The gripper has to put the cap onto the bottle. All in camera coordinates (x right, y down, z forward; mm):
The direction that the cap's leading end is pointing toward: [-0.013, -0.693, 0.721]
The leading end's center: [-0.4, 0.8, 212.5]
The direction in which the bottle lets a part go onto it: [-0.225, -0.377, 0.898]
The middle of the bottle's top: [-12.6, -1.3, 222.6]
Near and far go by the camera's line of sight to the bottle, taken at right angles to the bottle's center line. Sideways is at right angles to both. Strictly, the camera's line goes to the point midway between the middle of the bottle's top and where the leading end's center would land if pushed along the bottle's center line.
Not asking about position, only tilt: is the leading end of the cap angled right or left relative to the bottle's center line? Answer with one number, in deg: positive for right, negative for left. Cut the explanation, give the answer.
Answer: +19
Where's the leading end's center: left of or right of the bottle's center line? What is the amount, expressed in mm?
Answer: Right, 9.5 mm
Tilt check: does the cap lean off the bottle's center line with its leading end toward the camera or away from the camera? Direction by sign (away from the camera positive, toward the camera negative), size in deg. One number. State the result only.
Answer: -15
